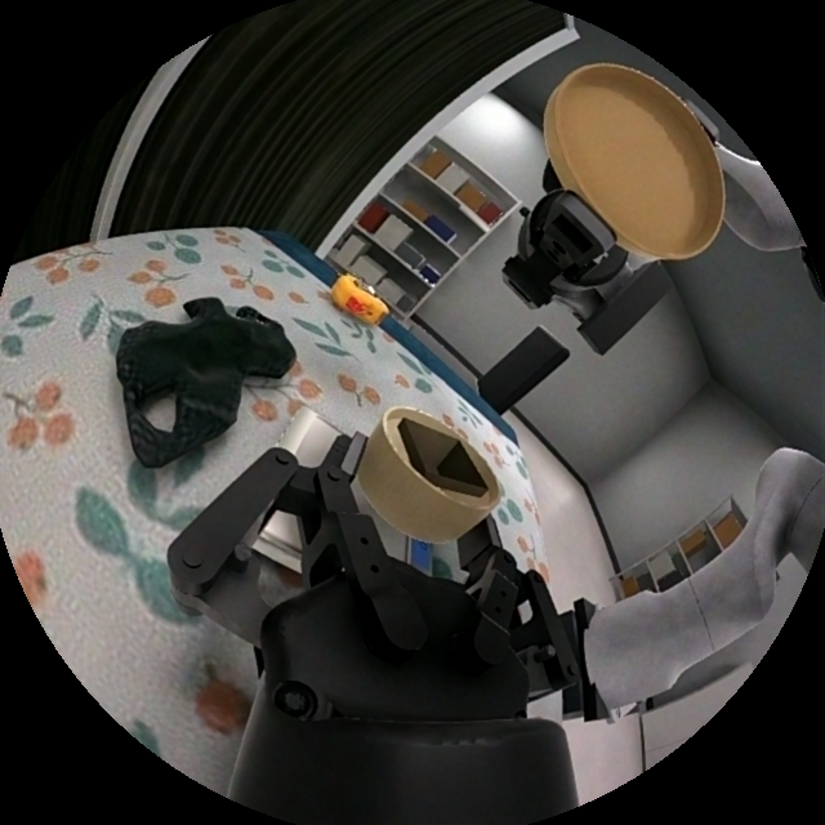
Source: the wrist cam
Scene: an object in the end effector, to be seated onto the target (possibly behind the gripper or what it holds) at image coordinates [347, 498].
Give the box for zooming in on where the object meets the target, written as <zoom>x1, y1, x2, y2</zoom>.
<zoom>120, 340, 560, 780</zoom>
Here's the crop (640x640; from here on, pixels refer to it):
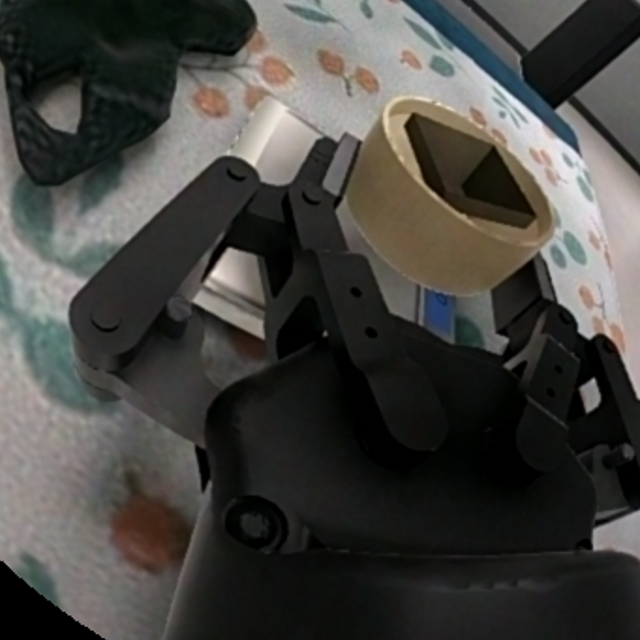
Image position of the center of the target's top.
(331, 229)
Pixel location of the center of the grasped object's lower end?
(426, 221)
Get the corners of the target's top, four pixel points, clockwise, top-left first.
(266, 91), (432, 201), (421, 384), (163, 267)
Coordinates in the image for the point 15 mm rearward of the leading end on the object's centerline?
(451, 192)
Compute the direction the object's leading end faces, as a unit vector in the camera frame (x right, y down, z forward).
[-0.54, 0.76, 0.35]
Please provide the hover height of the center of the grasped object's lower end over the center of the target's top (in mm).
39.3
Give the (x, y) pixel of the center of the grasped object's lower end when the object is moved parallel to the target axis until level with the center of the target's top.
(363, 265)
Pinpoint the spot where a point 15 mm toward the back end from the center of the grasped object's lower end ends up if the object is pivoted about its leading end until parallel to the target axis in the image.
(456, 199)
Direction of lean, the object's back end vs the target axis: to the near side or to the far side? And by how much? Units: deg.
4° to the far side
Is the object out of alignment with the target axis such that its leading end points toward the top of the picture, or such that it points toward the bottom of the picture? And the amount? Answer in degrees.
11° down
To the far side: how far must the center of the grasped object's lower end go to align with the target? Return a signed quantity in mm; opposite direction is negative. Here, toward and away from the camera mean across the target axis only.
-1.6
